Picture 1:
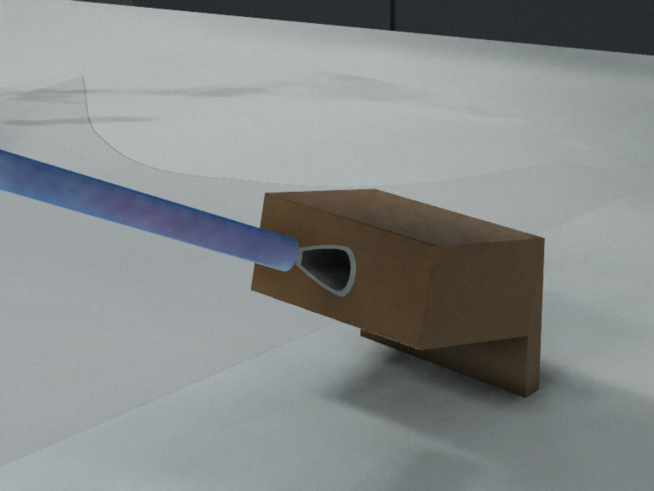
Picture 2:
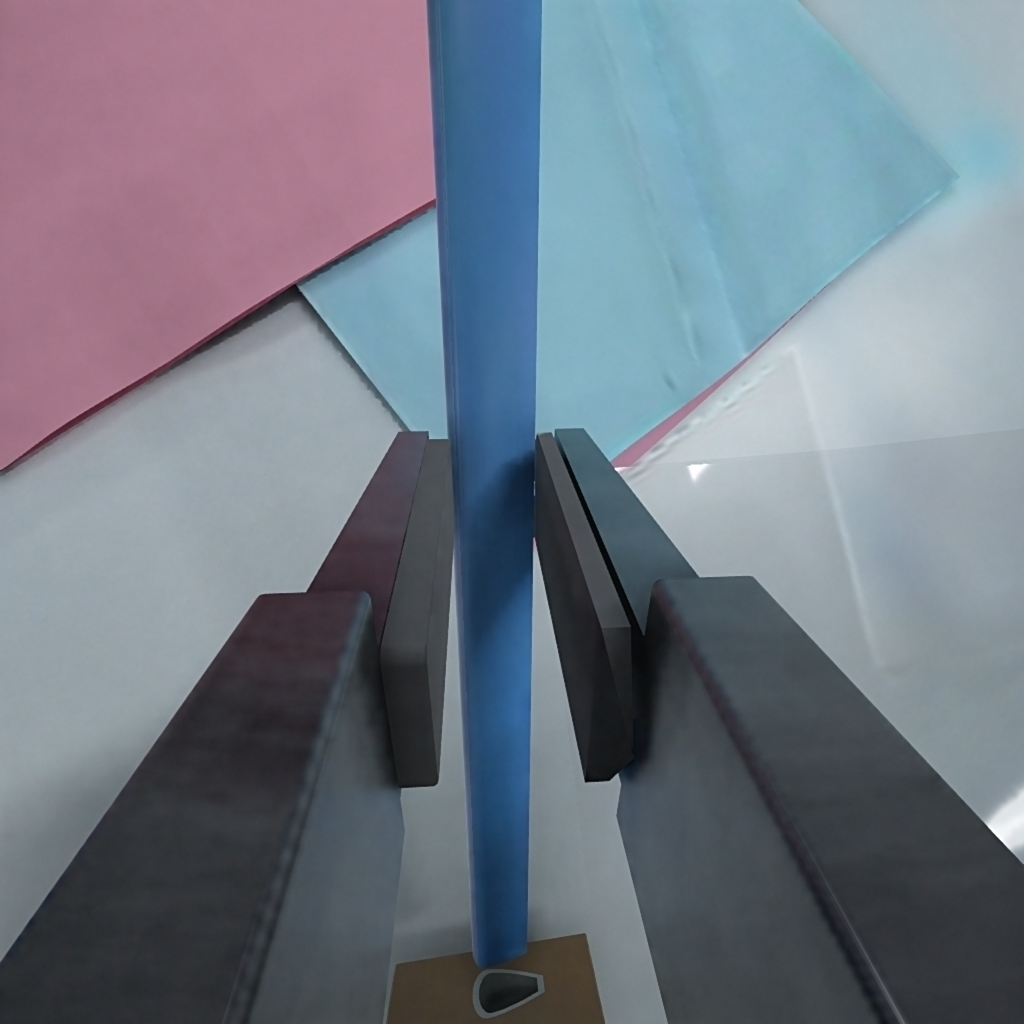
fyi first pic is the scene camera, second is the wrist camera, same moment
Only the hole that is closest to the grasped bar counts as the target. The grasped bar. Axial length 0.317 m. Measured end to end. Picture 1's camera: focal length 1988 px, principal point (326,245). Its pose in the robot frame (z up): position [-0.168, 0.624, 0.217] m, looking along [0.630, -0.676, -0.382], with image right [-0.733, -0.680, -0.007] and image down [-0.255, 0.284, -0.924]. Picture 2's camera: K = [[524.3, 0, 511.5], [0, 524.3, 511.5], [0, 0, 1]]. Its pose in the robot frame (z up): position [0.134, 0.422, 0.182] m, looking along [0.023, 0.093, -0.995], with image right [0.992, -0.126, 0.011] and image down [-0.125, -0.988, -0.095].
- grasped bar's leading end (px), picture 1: (277,250)
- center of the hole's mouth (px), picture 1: (325,265)
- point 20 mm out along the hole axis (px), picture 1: (266,270)
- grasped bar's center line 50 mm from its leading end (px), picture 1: (109,201)
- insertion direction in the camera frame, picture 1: [0.66, -0.05, 0.75]
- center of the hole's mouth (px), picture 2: (508,989)
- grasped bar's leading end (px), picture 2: (499,948)
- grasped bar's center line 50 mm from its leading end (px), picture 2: (497,799)
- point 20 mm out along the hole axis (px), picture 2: (498,922)
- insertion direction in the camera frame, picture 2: [0.12, 0.98, 0.16]
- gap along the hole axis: 17 mm
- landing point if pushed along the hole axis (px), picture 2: (508,1008)
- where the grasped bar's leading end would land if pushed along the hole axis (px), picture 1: (329,247)
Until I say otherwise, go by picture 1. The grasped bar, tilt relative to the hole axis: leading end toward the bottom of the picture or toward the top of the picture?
down
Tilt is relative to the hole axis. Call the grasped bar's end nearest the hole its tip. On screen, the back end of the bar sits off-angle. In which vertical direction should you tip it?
Down
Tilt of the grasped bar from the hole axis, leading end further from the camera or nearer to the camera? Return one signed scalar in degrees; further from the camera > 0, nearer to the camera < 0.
-2
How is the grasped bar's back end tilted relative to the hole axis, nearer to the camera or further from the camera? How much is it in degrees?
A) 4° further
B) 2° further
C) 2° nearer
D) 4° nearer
B
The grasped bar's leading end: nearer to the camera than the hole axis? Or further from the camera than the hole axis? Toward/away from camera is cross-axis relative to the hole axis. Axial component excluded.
nearer
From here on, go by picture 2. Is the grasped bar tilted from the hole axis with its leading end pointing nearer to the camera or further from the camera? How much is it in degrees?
further, 14°
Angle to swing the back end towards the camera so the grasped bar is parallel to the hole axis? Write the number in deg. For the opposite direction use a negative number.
-14
